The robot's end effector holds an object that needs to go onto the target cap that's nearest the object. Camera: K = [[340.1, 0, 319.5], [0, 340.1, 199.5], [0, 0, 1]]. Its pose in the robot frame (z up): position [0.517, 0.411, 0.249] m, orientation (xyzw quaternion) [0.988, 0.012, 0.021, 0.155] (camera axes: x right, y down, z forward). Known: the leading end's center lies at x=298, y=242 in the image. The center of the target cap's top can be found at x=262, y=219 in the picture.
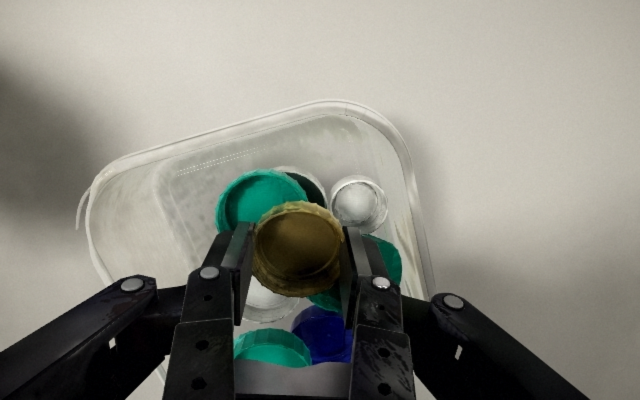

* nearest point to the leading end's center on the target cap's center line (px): x=262, y=221
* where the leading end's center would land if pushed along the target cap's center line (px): x=298, y=240

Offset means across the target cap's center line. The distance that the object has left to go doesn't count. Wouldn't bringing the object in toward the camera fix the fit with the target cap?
Yes

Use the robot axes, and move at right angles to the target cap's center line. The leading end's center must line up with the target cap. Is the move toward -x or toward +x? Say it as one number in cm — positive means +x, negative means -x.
-1.52

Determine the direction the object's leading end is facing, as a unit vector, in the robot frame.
[0.00, 0.06, -1.00]

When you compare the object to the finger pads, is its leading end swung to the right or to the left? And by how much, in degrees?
0°

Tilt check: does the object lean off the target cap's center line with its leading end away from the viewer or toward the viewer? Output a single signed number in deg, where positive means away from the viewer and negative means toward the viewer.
-3

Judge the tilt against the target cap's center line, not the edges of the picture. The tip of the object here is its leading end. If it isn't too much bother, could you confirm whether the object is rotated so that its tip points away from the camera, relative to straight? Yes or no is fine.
No

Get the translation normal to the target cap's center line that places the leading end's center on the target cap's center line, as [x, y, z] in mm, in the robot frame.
[-15.2, 9.4, 0.0]
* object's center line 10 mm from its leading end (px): x=298, y=254
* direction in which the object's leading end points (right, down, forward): [-0.04, -0.36, 0.93]
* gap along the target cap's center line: 0.18 cm
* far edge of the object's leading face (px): x=290, y=281
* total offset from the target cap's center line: 1.79 cm
